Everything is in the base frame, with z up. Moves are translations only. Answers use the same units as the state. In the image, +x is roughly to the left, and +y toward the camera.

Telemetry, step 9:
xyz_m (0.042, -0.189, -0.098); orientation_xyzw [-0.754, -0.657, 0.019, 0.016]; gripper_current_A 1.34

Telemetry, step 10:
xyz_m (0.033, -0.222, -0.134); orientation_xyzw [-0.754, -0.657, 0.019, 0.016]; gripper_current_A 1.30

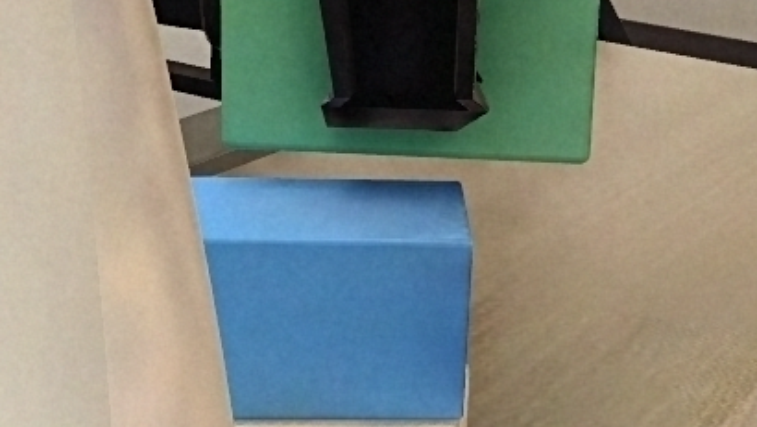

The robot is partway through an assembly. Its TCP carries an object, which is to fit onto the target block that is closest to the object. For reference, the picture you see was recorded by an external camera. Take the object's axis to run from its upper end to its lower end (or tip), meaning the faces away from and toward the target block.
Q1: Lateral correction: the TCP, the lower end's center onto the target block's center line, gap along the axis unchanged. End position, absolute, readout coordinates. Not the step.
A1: (0.055, -0.200, -0.134)
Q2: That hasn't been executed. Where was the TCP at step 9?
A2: (0.042, -0.189, -0.098)
